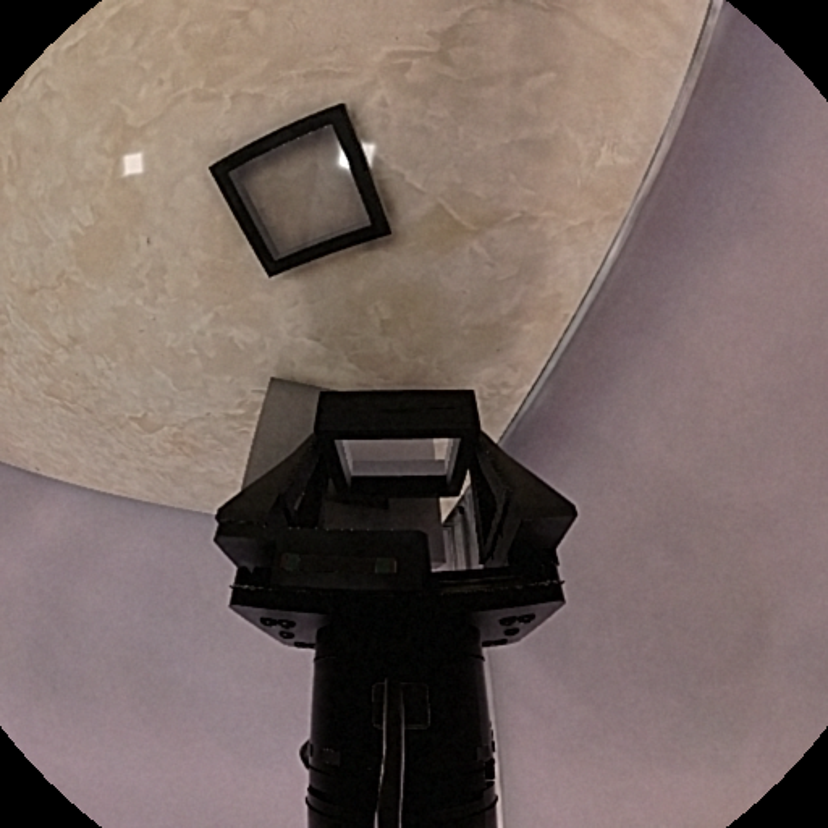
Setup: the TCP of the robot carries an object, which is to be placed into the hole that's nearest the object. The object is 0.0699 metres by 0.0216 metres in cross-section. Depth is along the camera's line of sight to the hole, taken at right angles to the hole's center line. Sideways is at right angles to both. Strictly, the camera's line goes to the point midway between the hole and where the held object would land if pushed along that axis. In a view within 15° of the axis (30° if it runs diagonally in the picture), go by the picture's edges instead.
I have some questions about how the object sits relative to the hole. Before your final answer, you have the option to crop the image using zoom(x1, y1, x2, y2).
zoom(270, 290, 580, 600)
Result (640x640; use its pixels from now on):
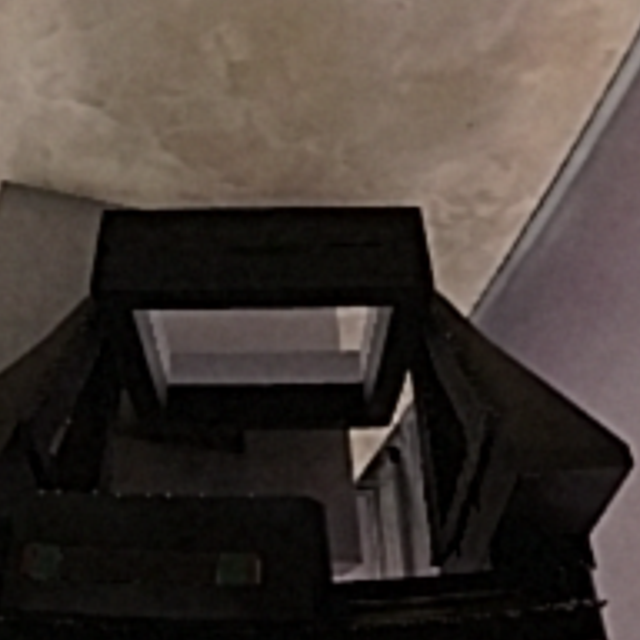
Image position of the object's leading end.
[265, 397]
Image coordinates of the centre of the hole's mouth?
[140, 404]
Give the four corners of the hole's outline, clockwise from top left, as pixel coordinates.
[26, 351], [255, 389], [257, 455], [14, 418]
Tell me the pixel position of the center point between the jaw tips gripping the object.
[263, 301]
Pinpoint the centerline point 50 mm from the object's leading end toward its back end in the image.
[262, 299]
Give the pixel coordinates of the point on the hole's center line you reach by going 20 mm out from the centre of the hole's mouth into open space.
[154, 370]
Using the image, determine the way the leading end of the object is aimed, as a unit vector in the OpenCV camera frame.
[-0.02, 0.61, 0.79]
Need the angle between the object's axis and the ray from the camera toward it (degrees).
26°
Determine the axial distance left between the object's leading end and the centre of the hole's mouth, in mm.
15 mm
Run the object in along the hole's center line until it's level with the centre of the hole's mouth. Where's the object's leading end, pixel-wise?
[249, 421]
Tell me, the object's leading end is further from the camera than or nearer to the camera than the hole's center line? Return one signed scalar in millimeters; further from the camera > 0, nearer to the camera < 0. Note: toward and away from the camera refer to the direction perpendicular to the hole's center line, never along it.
13
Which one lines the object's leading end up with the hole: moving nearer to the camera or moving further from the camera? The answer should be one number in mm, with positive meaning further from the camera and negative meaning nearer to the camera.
-13
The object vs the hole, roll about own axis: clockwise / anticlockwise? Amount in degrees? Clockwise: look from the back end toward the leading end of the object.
clockwise, 1°
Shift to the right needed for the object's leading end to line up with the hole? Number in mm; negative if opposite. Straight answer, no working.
-30
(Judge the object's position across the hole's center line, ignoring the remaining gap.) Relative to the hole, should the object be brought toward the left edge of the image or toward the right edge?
It should be brought toward the left edge.
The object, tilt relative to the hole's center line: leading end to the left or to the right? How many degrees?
right, 17°
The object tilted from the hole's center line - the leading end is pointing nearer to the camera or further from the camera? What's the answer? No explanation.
further
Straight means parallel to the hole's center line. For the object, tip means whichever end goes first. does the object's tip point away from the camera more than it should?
yes
